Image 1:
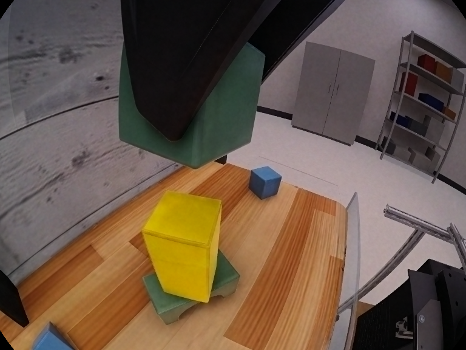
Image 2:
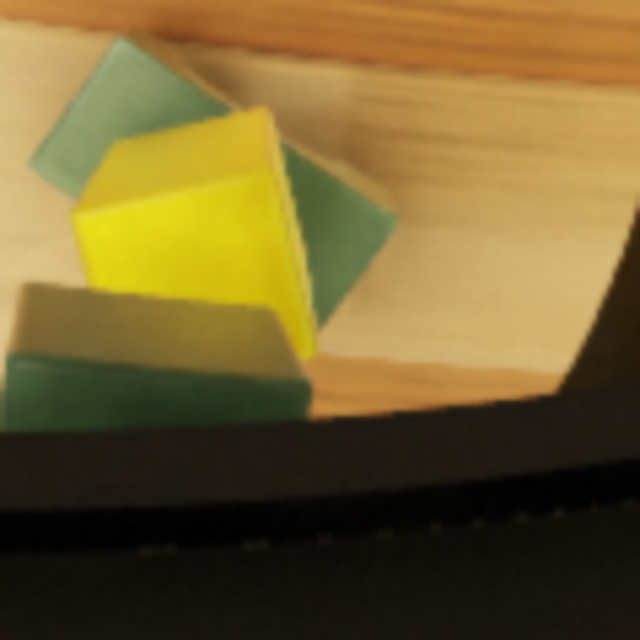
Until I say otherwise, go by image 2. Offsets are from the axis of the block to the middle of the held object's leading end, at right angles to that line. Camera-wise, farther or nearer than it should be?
Farther
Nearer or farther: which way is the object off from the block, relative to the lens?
Farther
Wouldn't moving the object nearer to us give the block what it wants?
Yes
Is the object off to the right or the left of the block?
It's off to the left.
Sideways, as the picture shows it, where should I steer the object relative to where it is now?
Further right
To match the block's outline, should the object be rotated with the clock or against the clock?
against
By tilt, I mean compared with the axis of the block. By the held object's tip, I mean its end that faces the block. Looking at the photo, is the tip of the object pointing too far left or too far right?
It's pointing too far left.
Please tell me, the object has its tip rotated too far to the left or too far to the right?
Too far to the left.
